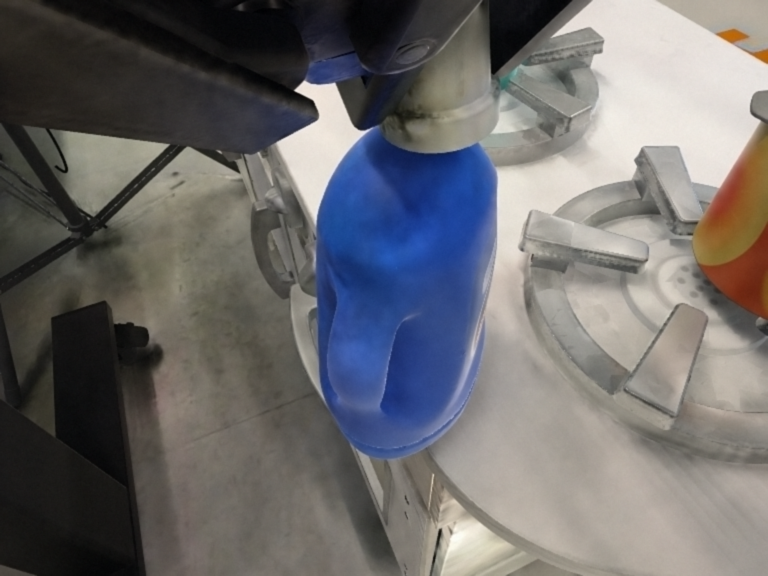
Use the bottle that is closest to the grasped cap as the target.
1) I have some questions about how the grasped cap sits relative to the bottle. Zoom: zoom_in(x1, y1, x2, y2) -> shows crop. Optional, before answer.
zoom_in(340, 0, 550, 210)
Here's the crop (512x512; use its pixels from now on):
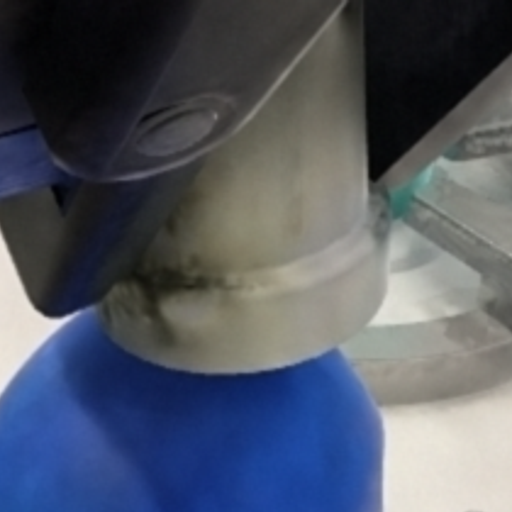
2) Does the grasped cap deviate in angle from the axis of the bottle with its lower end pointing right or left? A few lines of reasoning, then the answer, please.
Lower end at (238, 289)
10 mm back along its center line: (233, 178)
If it were straight, that would be at (244, 180)
The difference has a component of 11.1 px left
At about 12.47 px/mm, that's 11.1 / 12.47 = 0.9 mm
Its tail end leans asin(0.9 / 10) = 5° that way, so its lower end points right
Answer: right
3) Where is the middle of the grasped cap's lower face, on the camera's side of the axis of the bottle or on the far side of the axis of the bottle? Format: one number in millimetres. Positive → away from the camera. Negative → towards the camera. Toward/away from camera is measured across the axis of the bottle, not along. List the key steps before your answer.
Lower end at (238, 289), bottle at (163, 341)
Gap along the axis ≈ 4.7 mm
Pushed straight on, it lands at (235, 335)
Its miss has a component of 7.6 px away from the camera
Scale that way ≈ 6.82 px/mm
Offset = 7.6 / 6.82 = 1.1 mm
Answer: 1.1
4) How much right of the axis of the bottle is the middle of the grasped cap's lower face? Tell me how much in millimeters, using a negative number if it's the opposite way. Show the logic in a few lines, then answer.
Lower end at (238, 289), bottle at (163, 341)
Gap along the axis ≈ 4.7 mm
Pushed straight on, it lands at (235, 335)
Its miss has a component of 72.2 px right
Scale that way ≈ 11.22 px/mm
Offset = 72.2 / 11.22 = 6.4 mm
Answer: 6.4
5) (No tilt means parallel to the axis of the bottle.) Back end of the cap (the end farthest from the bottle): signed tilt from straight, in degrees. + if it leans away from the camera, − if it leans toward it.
2°
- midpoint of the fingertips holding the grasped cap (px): (178, 139)
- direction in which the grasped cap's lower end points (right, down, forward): [0.12, 0.65, 0.75]
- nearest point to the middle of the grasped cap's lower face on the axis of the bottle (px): (163, 295)
